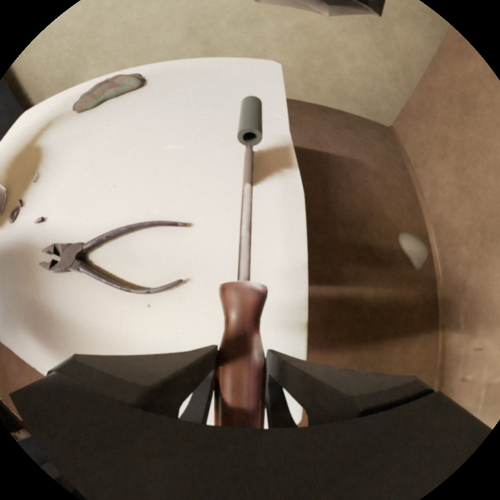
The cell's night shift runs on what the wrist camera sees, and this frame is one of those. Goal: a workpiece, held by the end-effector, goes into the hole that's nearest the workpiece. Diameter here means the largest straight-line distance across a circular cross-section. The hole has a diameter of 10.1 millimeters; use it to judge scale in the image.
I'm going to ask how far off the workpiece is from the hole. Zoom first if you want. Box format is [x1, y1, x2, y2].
[220, 100, 320, 200]
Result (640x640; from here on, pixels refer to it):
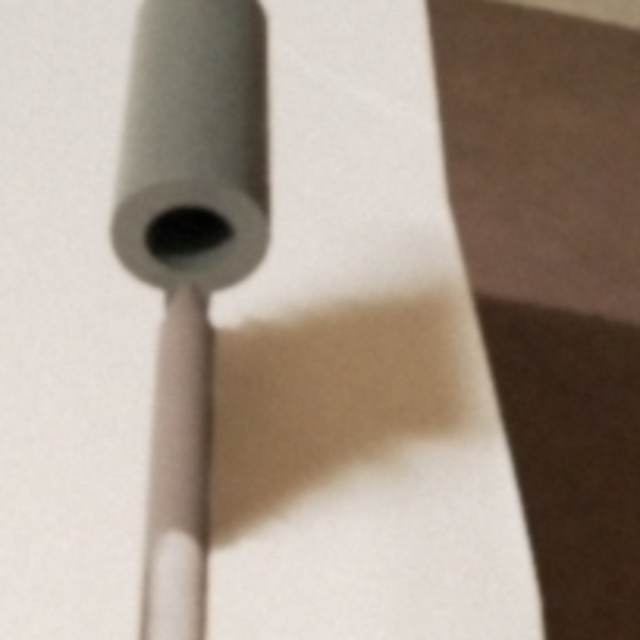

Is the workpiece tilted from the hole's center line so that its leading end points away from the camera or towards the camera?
Away

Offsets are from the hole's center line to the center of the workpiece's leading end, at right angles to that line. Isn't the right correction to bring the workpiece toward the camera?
Yes

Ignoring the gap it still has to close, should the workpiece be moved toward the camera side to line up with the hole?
Yes

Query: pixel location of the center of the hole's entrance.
(190, 239)

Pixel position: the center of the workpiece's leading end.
(188, 287)

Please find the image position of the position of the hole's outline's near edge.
(191, 204)

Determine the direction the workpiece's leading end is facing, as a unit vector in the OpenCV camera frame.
[0.03, -0.93, 0.36]

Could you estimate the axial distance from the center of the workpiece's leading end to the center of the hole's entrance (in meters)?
0.0041

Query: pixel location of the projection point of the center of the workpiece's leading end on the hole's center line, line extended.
(188, 262)
